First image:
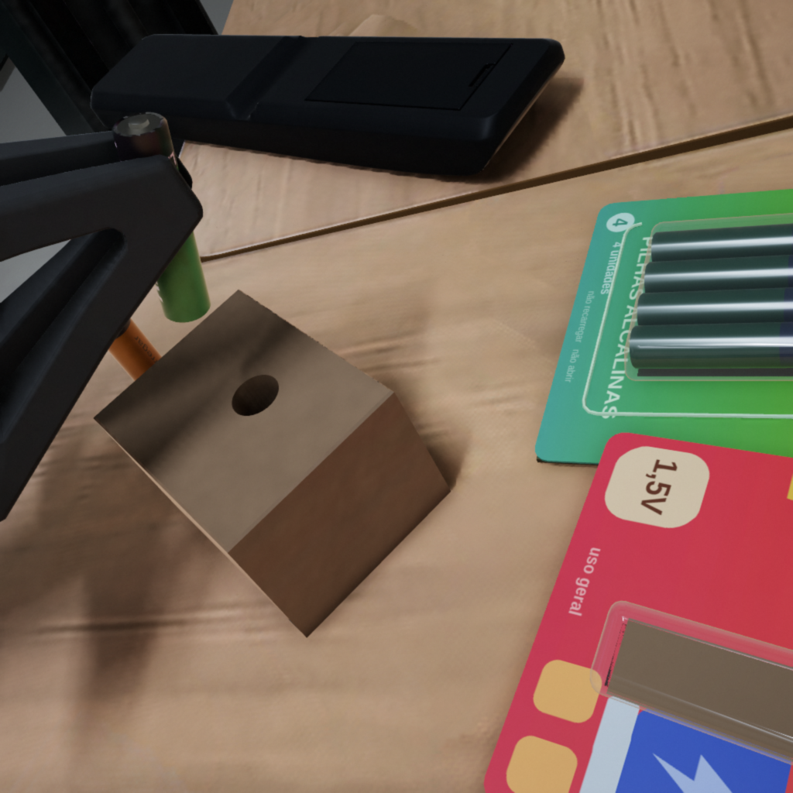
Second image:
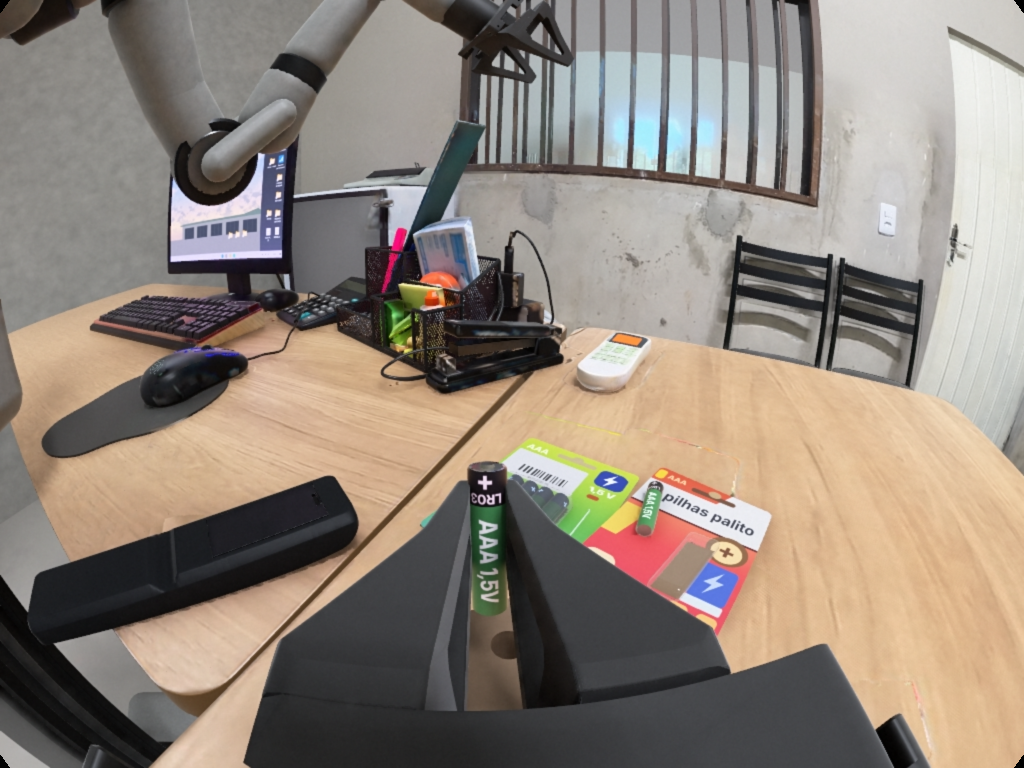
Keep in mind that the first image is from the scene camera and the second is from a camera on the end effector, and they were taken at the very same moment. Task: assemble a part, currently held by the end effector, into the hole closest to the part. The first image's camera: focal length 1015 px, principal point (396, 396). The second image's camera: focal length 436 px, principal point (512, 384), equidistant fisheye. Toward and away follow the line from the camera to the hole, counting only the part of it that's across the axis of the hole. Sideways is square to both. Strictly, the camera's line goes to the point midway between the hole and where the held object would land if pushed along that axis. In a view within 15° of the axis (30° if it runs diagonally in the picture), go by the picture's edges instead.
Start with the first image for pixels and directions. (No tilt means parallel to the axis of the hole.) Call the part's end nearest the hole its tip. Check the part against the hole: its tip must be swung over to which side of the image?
Right
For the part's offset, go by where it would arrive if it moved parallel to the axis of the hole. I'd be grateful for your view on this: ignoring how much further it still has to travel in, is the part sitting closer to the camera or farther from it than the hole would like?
farther
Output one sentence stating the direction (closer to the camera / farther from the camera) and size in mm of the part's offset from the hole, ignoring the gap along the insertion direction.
The part is 7 mm farther from the camera.
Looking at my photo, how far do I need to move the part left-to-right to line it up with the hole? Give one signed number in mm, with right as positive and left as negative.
+1 mm
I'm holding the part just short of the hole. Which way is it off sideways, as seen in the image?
Left.
